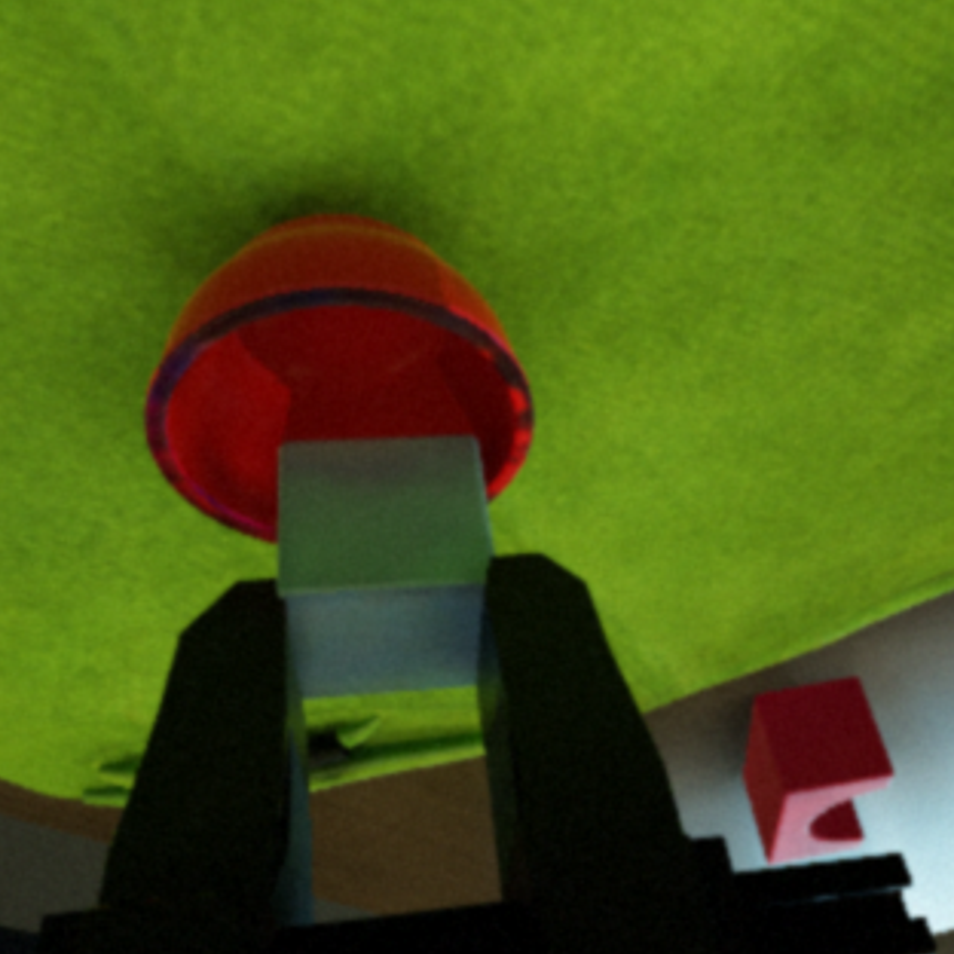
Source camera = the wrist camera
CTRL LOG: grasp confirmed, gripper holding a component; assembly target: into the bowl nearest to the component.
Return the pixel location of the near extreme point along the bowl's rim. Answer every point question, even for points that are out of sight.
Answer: [337, 307]

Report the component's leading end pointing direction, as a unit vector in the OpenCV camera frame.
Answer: [-0.15, -0.78, 0.60]

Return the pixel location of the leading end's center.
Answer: [381, 495]

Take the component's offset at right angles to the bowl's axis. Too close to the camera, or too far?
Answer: Too far.

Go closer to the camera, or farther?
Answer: Closer.

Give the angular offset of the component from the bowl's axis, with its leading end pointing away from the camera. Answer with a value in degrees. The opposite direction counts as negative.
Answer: +1.5

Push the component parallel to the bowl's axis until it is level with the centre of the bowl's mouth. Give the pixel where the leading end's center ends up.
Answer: [381, 489]

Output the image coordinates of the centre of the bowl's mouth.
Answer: [347, 440]

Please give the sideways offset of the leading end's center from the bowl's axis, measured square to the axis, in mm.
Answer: 10.6 mm
